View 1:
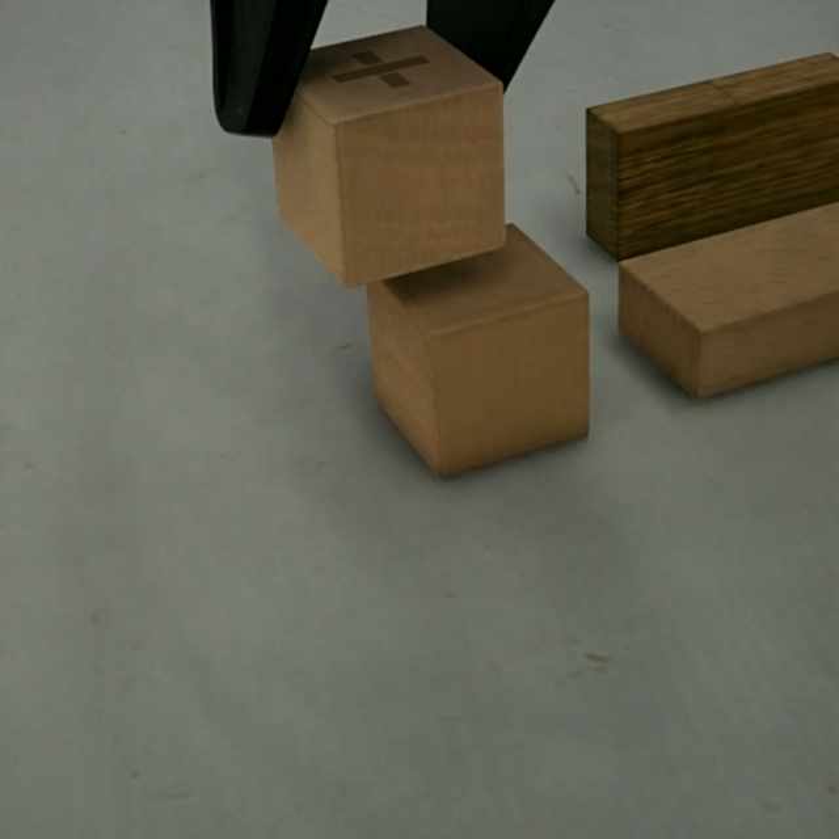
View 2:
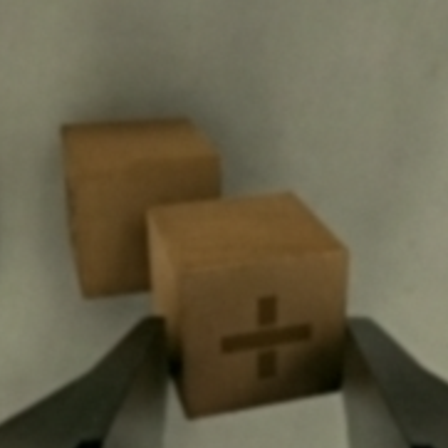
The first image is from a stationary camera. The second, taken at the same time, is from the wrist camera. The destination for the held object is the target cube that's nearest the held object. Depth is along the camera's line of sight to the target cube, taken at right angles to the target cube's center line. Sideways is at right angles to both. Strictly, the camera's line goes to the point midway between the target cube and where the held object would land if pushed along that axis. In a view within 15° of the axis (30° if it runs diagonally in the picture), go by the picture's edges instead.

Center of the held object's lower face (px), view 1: (390, 233)
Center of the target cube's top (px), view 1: (474, 274)
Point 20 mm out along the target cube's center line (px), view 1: (469, 169)
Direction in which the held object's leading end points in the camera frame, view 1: [0.04, 0.83, 0.55]
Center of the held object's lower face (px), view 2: (223, 265)
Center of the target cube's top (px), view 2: (151, 229)
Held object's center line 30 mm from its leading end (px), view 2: (267, 338)
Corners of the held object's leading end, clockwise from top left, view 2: (145, 205), (293, 189), (291, 317), (155, 338)
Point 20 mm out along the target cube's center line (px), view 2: (171, 271)
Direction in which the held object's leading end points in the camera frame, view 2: [-0.30, -0.42, 0.86]
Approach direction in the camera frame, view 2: [-0.30, -0.42, 0.85]
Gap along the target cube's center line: 9 mm
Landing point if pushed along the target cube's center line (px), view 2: (212, 247)
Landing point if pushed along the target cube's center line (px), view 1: (393, 278)
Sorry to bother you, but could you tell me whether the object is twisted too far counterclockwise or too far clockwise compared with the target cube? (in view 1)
Counterclockwise
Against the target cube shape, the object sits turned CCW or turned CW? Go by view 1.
CCW
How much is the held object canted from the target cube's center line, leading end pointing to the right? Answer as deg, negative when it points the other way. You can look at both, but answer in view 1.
-1
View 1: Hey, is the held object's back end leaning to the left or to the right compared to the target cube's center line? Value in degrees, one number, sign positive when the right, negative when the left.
1
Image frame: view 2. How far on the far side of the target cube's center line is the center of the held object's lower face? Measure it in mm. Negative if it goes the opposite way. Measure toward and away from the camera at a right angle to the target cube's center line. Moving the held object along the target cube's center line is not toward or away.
11
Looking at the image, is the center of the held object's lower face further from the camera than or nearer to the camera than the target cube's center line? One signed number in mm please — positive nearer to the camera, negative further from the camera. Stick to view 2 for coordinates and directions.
-11
